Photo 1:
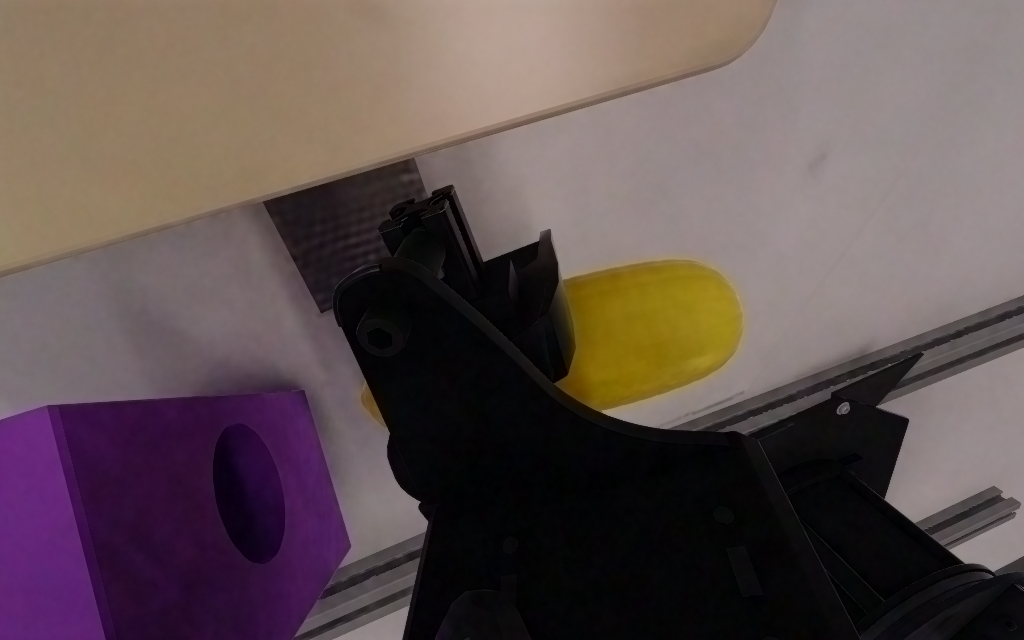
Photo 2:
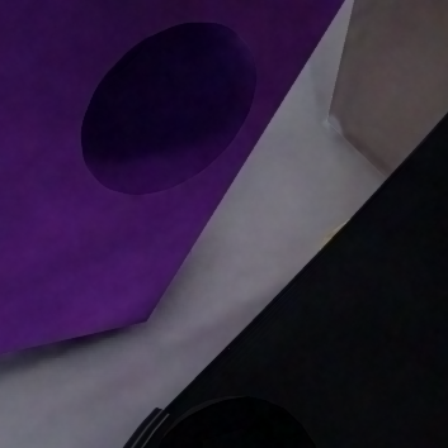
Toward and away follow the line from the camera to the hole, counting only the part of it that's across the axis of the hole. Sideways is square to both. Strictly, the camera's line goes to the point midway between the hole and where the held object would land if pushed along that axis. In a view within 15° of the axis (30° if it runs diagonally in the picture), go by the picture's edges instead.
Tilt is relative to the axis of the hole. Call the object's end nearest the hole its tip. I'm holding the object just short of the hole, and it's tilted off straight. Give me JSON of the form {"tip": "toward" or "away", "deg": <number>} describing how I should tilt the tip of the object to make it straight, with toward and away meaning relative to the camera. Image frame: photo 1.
{"tip": "toward", "deg": 17}

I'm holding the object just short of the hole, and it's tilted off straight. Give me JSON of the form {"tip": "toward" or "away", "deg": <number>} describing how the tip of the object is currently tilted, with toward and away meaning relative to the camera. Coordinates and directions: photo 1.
{"tip": "away", "deg": 17}

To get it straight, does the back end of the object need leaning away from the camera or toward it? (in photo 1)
Away from the camera

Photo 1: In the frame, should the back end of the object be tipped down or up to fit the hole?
up

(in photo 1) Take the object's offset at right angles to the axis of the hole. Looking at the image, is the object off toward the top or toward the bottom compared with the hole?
It's off toward the top of the image.

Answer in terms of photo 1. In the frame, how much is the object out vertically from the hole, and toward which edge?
12 mm, toward the top edge
